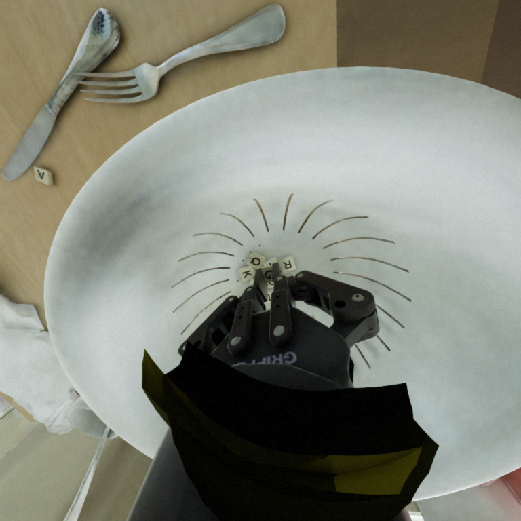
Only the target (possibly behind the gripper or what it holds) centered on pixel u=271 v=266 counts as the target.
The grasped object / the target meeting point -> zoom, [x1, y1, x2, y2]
[220, 230, 320, 330]
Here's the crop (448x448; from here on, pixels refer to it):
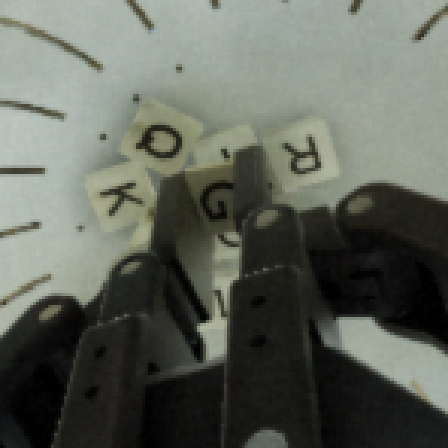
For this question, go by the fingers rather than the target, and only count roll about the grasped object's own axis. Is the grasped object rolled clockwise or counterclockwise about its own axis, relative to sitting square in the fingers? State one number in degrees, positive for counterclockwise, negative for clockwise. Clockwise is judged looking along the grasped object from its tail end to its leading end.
-10
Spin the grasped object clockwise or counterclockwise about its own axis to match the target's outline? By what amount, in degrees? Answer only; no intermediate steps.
counterclockwise, 10 degrees
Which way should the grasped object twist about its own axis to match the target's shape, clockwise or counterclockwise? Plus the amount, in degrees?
counterclockwise, 10 degrees
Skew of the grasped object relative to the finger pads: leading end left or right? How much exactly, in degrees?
Hard to tell from this view: probably between 31 degrees left and 9 degrees right. A closer look or another angle would help.
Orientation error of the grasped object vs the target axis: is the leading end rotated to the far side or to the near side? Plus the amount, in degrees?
Hard to tell from this view: somewhere between 4 degrees to the near side and 25 degrees to the far side. A closer look or another angle would help.
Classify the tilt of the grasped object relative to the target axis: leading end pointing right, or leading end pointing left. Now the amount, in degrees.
Hard to tell from this view: probably between 13 degrees left and 17 degrees right. A closer look or another angle would help.
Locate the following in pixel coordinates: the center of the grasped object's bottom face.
(224, 194)
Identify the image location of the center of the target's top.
(231, 166)
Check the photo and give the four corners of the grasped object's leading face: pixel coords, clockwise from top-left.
(182, 167), (251, 154), (265, 221), (197, 233)
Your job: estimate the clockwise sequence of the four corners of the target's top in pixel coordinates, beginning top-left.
(188, 149), (249, 126), (272, 182), (213, 204)
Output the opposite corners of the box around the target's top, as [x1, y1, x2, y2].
[188, 126, 272, 204]
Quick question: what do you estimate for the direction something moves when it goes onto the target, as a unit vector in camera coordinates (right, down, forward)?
[0.08, -0.34, 0.94]
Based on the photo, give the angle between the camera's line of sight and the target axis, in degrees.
22 degrees
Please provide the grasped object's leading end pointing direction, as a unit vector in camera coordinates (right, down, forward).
[0.13, -0.22, 0.97]
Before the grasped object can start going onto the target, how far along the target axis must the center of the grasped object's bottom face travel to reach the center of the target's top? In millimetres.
20 mm
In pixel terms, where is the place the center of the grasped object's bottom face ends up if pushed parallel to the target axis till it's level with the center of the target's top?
(225, 165)
